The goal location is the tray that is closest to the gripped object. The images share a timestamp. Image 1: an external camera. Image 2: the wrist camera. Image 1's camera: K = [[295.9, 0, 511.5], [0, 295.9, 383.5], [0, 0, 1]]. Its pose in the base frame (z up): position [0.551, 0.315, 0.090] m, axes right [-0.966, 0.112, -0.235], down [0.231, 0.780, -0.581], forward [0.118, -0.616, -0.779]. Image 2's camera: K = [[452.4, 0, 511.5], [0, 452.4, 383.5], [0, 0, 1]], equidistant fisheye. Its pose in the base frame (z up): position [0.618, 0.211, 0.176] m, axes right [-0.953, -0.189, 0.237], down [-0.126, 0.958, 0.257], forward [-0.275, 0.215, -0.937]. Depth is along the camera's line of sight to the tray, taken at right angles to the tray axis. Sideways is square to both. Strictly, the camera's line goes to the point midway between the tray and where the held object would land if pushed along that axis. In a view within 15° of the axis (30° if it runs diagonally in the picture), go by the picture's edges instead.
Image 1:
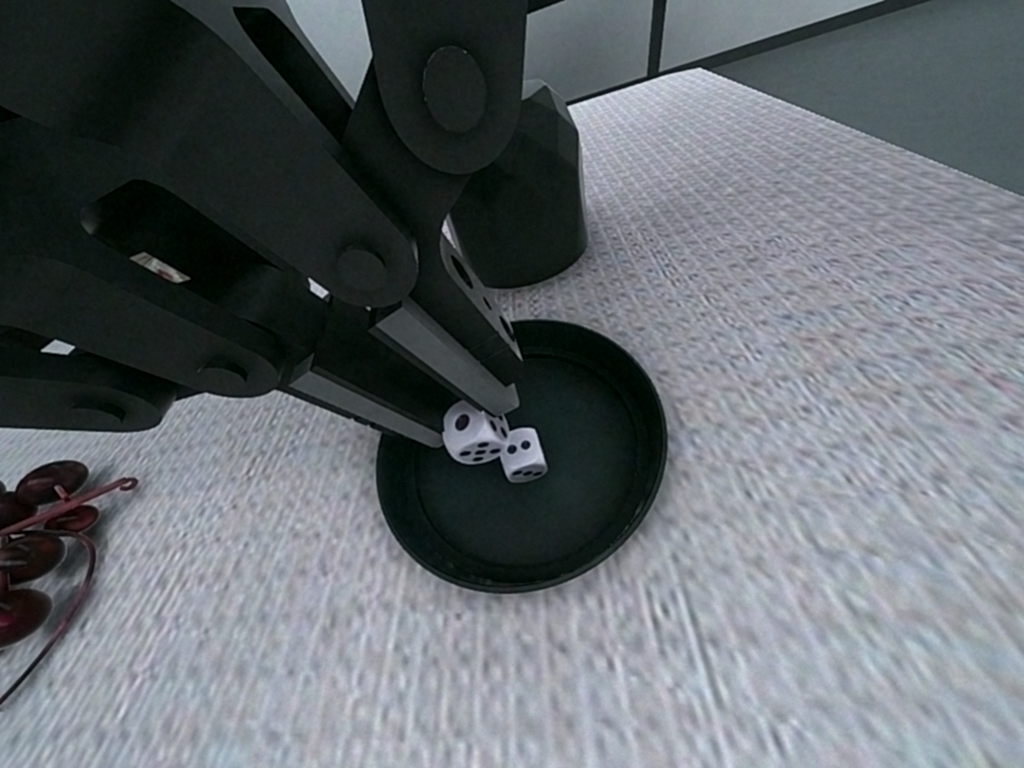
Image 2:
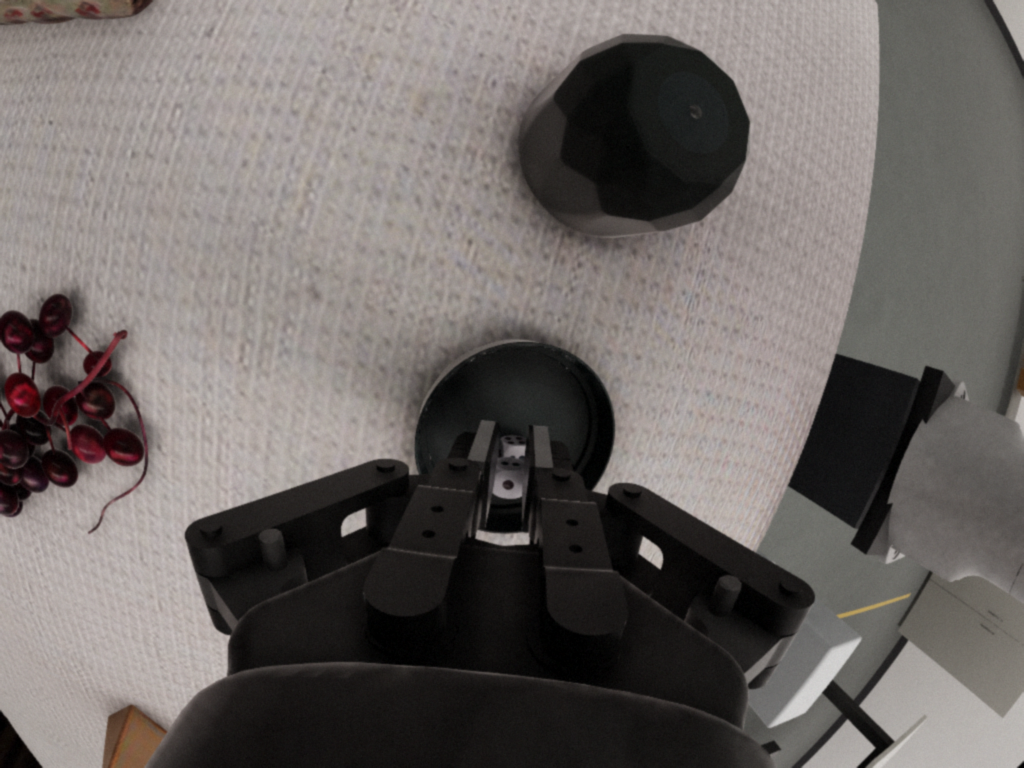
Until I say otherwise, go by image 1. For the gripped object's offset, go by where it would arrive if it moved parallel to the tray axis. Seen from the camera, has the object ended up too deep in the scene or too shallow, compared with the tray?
Too shallow
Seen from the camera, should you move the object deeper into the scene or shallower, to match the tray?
Deeper
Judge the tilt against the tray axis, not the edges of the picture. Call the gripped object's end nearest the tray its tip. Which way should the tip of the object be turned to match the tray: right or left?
Left
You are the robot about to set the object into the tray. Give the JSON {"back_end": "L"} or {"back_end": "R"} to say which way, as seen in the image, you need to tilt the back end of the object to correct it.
{"back_end": "R"}
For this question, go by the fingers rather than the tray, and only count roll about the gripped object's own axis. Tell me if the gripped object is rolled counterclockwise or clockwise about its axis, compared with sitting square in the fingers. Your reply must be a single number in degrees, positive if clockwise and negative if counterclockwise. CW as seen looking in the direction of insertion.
0
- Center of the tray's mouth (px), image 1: (507, 418)
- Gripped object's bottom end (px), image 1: (489, 437)
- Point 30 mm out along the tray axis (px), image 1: (471, 345)
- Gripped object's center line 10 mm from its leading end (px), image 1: (465, 424)
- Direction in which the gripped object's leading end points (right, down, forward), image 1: [0.48, 0.44, 0.76]
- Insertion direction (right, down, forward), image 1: [0.23, 0.58, 0.78]
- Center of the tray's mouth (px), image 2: (520, 446)
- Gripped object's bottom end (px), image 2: (509, 470)
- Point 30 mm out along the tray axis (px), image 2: (543, 480)
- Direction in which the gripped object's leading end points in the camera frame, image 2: [0.04, -0.28, 0.96]
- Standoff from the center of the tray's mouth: 6 mm
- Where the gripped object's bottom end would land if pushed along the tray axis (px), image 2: (506, 464)
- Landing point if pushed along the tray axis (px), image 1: (495, 447)
